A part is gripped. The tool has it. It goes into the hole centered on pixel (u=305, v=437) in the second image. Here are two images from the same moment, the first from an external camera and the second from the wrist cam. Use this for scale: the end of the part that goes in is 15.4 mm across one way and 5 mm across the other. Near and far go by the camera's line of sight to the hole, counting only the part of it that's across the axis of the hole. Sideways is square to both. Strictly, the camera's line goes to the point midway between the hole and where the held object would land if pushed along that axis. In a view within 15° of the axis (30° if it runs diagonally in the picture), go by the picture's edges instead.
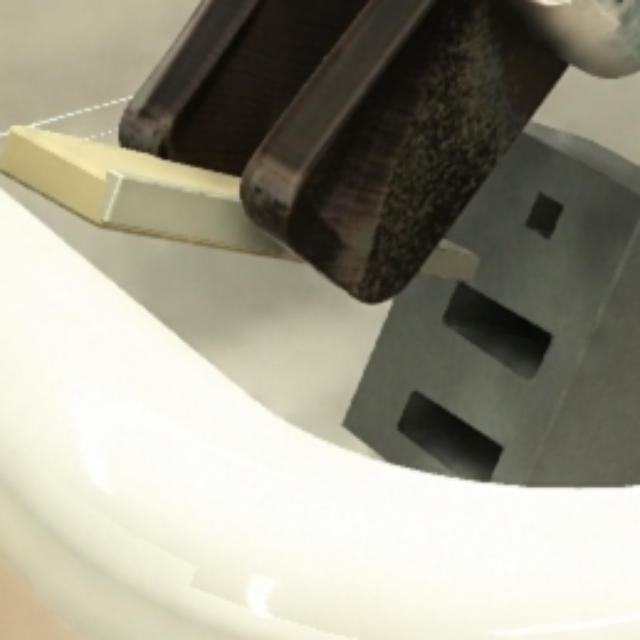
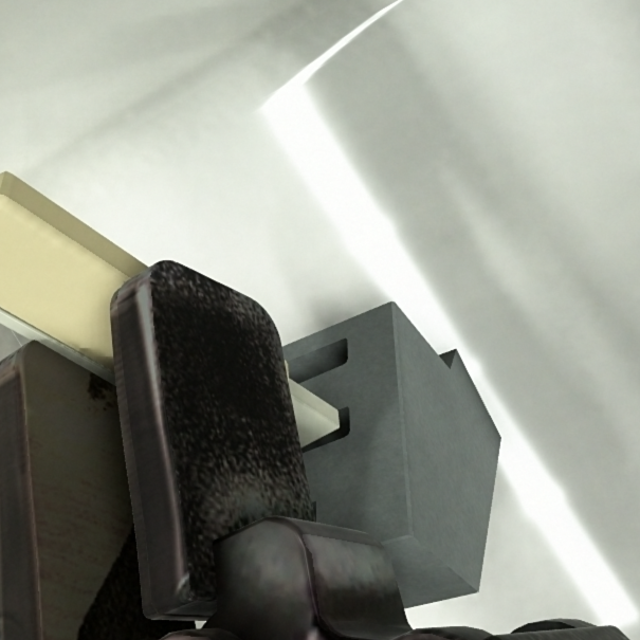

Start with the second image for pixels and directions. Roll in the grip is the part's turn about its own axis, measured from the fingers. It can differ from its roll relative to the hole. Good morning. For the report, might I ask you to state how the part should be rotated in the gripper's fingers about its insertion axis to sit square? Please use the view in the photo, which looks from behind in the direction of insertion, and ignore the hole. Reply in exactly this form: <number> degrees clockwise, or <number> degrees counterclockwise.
3.4 degrees clockwise
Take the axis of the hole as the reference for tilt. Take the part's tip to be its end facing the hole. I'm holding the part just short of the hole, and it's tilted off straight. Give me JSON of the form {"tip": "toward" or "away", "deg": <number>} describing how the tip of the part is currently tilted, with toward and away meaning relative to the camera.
{"tip": "toward", "deg": 3.9}
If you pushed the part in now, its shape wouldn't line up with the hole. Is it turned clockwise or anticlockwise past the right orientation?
It's turned anticlockwise past it.
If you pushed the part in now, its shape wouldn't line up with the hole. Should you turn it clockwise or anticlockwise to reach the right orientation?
Turn it clockwise.
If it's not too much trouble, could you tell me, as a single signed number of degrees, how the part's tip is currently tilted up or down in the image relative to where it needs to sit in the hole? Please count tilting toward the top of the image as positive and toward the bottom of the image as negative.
+7.4°
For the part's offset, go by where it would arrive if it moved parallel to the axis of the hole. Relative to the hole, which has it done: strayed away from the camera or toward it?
toward
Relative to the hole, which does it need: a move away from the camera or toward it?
away
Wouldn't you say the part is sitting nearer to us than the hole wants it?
Yes
